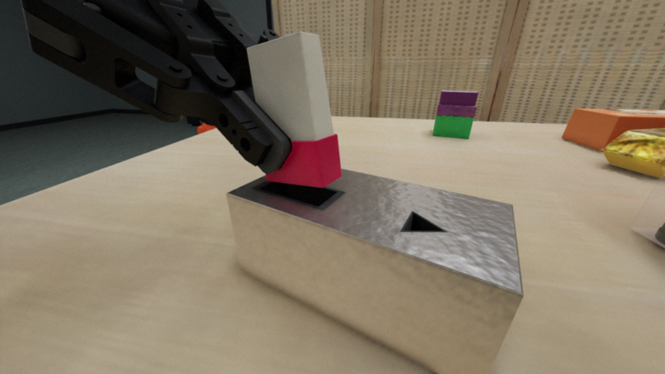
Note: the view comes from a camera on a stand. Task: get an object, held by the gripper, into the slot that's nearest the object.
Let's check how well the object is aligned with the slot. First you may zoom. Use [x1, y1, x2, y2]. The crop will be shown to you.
[140, 0, 430, 290]
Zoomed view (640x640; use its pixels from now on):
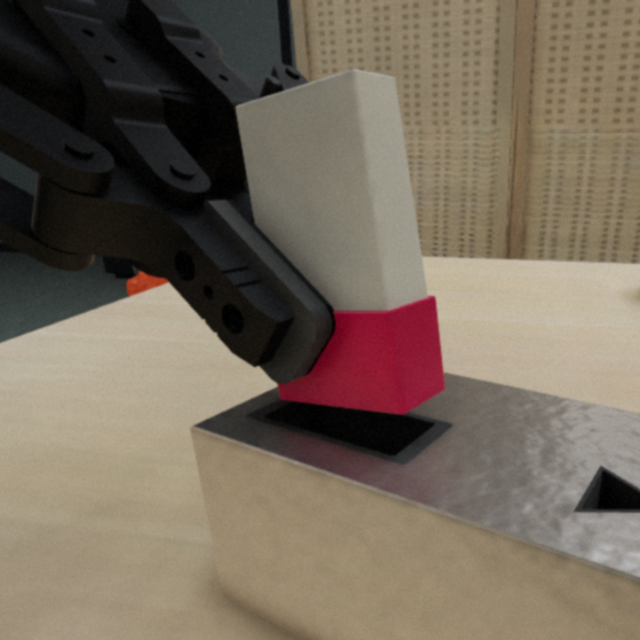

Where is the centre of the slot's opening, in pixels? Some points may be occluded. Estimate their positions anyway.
x=348, y=420

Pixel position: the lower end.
x=360, y=394

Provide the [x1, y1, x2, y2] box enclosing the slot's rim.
[262, 391, 436, 456]

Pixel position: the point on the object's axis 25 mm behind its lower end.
x=343, y=290

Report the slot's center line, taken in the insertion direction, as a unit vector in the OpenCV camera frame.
[0.00, 0.91, 0.42]

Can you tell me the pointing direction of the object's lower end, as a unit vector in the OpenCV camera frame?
[0.11, 0.93, 0.34]

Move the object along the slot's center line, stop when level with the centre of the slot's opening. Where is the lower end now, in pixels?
x=362, y=423

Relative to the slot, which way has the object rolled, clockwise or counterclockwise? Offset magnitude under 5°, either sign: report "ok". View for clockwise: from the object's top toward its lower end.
ok

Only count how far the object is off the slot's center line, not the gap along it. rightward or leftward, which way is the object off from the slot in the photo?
rightward

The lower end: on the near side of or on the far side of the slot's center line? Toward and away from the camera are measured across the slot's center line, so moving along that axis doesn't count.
near side

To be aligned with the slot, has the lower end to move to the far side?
yes

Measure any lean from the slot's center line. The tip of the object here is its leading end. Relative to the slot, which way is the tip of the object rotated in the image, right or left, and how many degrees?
Right, 6 degrees

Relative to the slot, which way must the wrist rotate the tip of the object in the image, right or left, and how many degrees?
Left, 6 degrees

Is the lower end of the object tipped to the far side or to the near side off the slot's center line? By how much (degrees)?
6° to the near side

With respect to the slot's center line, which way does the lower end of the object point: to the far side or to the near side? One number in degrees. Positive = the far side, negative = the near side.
-6

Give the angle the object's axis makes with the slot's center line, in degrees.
9

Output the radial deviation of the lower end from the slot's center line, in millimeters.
4
